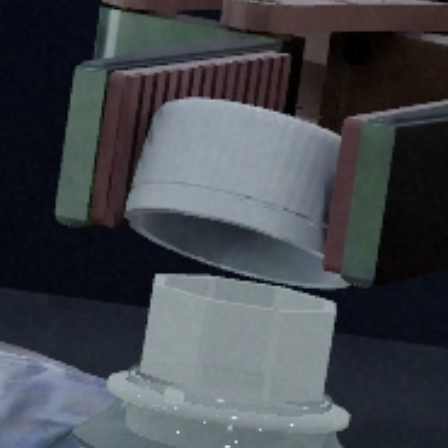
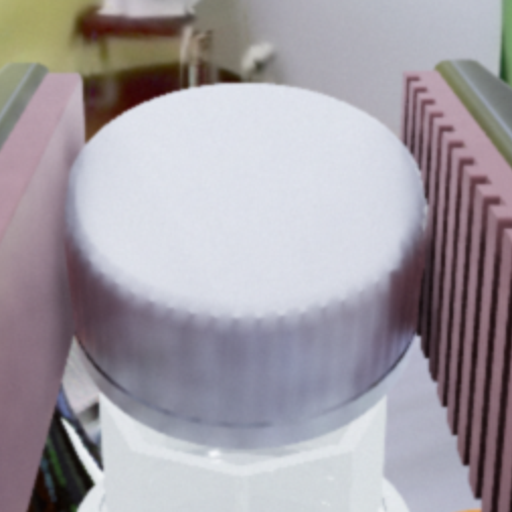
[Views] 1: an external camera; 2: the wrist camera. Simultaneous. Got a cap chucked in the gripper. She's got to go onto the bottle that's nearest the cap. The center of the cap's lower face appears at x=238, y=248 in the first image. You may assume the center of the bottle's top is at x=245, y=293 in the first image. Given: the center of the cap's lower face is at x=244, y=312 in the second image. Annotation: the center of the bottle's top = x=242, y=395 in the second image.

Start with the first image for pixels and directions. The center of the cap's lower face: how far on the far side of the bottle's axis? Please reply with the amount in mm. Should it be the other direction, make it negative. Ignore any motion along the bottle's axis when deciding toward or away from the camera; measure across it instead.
-4
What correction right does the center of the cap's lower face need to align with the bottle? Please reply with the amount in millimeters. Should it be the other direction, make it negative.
2
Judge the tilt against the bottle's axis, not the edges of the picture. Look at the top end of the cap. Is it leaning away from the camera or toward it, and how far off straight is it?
Away from the camera, 19.0 degrees
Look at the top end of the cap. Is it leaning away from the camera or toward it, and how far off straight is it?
Away from the camera, 19.0 degrees
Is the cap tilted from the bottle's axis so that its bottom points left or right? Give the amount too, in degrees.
Left, 7.1 degrees
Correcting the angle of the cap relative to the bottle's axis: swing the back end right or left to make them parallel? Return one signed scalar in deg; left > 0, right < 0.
7.1
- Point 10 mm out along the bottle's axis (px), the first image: x=257, y=216
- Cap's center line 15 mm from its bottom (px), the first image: x=270, y=137
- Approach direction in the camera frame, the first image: [-0.15, 0.99, 0.07]
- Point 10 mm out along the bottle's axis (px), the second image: x=242, y=291
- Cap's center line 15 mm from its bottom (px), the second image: x=245, y=182
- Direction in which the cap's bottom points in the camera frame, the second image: [0.00, 0.73, 0.68]
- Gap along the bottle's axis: 6 mm
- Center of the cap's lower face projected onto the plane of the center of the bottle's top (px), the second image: x=244, y=371
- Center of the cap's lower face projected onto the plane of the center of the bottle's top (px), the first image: x=230, y=295
